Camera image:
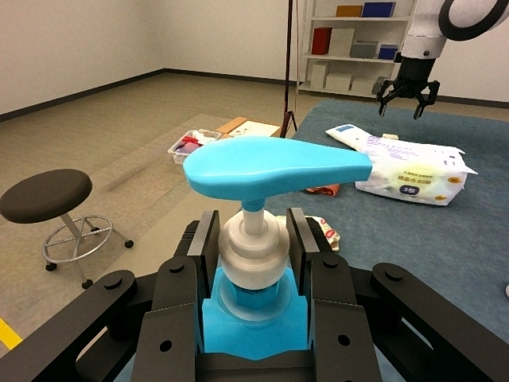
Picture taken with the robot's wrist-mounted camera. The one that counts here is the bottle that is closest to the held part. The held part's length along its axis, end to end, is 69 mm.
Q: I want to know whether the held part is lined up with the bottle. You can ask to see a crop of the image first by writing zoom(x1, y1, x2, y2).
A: zoom(180, 60, 480, 360)
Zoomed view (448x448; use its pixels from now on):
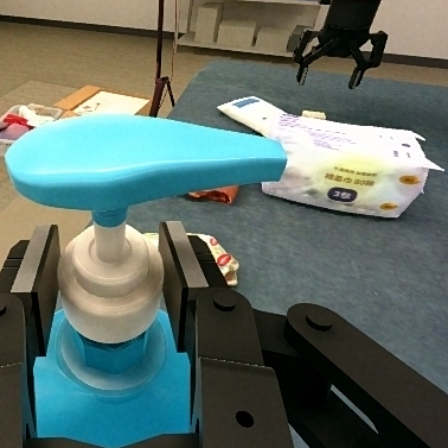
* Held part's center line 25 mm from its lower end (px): [110, 253]
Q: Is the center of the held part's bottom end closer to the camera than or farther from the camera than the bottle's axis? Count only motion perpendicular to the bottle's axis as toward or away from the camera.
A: Farther
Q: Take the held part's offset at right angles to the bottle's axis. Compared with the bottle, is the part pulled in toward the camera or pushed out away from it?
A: Pushed out
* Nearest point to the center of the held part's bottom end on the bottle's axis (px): [110, 299]
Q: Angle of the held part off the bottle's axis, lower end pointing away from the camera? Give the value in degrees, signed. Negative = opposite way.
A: +7
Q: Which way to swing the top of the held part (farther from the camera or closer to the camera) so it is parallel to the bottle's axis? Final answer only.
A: Farther
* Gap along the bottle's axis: 9.0 mm
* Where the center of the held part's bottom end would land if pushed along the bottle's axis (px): [111, 308]
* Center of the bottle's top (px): [110, 314]
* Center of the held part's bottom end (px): [111, 294]
